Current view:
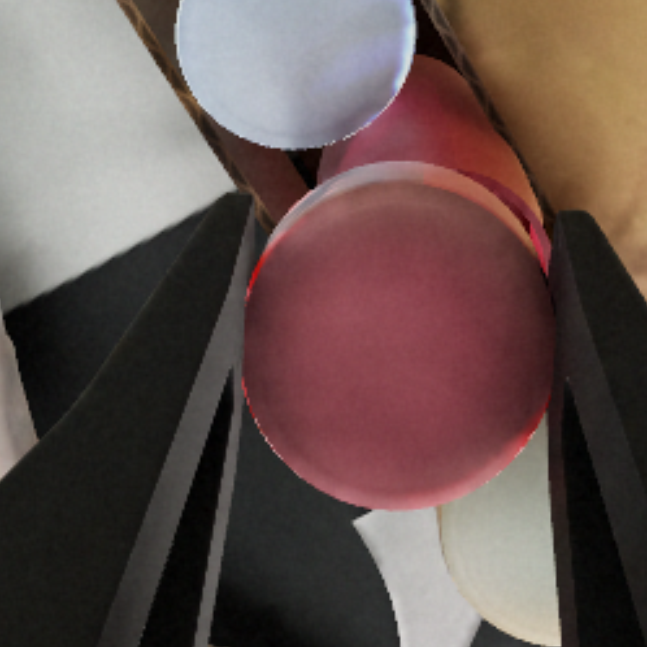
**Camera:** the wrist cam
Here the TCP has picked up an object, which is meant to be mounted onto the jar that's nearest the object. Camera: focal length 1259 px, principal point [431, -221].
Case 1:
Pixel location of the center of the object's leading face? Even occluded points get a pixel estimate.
[399, 314]
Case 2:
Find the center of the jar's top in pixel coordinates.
[439, 283]
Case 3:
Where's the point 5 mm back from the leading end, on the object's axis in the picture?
[399, 331]
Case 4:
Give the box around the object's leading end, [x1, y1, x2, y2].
[248, 160, 549, 471]
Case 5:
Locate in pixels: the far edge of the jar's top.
[459, 394]
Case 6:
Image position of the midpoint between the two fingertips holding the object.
[403, 242]
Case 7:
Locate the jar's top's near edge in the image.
[419, 170]
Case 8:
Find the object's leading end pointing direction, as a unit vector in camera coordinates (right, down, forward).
[-0.02, 0.09, 1.00]
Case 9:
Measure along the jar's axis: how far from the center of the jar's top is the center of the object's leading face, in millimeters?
6.6 mm
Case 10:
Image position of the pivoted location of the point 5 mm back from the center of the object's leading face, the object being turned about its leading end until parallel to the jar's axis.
[402, 339]
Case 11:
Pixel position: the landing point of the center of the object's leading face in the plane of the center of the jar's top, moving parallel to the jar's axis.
[395, 283]
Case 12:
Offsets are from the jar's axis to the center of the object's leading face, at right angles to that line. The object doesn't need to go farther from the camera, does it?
Yes, it does.
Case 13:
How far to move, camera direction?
0.9 mm away from the camera.
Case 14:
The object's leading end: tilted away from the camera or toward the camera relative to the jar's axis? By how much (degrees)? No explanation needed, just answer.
10 deg away
